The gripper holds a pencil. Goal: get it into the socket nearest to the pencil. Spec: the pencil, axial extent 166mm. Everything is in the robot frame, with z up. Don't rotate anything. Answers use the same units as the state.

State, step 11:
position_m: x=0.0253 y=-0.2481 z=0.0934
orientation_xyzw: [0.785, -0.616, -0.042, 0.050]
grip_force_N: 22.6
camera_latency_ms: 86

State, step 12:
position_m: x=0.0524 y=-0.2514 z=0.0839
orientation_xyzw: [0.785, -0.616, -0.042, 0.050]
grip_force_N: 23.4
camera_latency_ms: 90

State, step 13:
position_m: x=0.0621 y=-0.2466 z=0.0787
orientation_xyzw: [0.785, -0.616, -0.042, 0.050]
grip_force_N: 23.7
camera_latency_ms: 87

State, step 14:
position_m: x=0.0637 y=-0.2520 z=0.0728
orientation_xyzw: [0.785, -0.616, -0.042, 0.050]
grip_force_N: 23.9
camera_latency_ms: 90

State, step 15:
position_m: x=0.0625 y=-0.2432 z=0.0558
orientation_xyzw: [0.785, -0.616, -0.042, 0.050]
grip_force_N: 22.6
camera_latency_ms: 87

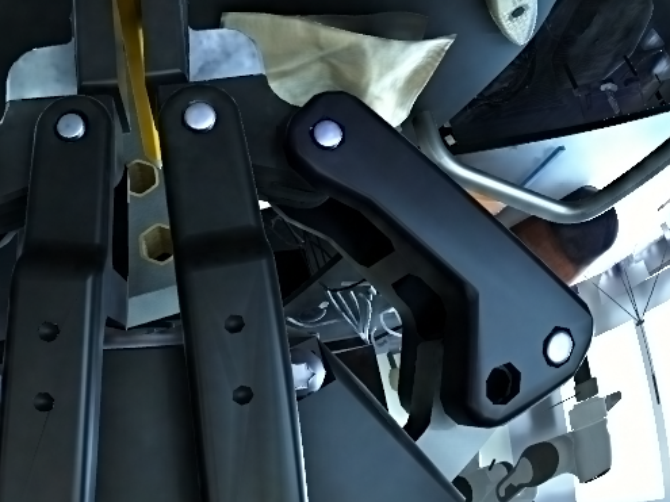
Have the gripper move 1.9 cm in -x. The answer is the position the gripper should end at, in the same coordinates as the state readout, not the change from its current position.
x=0.0435 y=-0.2432 z=0.0558
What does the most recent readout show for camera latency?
87 ms
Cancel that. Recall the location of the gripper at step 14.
x=0.0637 y=-0.2520 z=0.0728
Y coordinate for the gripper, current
-0.2432 m
